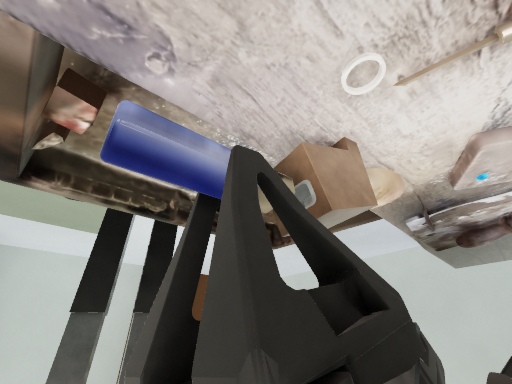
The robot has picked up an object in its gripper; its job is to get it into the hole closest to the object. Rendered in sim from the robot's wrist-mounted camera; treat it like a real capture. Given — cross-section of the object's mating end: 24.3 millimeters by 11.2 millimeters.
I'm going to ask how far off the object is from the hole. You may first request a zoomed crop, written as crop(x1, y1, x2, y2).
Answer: crop(30, 0, 330, 300)
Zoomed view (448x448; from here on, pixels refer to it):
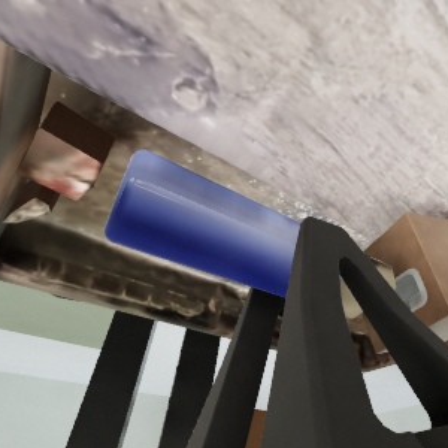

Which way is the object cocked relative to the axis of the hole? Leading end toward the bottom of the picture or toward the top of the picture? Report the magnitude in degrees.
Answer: Down, 18 degrees

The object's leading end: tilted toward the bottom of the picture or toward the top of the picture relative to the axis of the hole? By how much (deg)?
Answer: Down, 18 degrees

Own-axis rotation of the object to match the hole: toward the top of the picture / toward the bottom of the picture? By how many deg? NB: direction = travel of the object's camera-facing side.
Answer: Down, 4 degrees

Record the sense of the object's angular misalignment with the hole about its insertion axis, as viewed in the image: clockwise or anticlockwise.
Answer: anticlockwise
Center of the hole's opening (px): x=394, y=301
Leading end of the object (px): x=372, y=293
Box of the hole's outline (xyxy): [371, 274, 421, 326]
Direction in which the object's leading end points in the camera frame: [0.77, 0.30, 0.57]
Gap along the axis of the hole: 11.9 mm
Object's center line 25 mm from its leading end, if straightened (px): x=314, y=295
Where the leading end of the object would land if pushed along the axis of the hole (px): x=395, y=292
